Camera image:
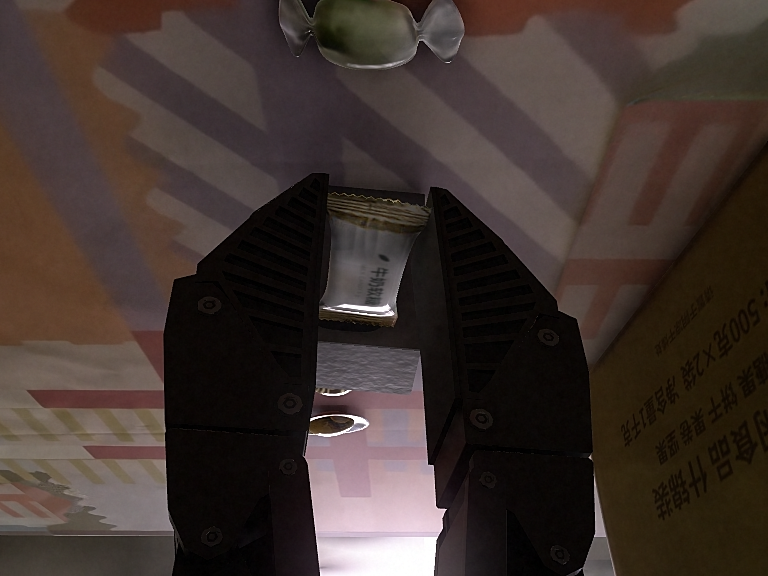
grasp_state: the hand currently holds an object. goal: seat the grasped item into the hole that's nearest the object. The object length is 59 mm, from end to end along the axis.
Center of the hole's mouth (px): (347, 319)
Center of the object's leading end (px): (354, 322)
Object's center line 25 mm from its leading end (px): (363, 276)
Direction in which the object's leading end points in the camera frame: [-0.14, 0.57, 0.81]
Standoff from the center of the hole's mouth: 2.1 mm
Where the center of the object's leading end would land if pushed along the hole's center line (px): (354, 326)

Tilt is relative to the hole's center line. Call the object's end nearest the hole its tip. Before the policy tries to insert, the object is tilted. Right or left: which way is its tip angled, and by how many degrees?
Left, 4 degrees

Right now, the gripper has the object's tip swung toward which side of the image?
Left

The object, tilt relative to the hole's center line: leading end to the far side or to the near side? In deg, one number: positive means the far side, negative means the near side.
-1

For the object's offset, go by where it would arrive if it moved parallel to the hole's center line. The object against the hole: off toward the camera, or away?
toward the camera

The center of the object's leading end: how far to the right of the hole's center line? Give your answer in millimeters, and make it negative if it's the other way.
+2.4

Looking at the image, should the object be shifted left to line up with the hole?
Yes
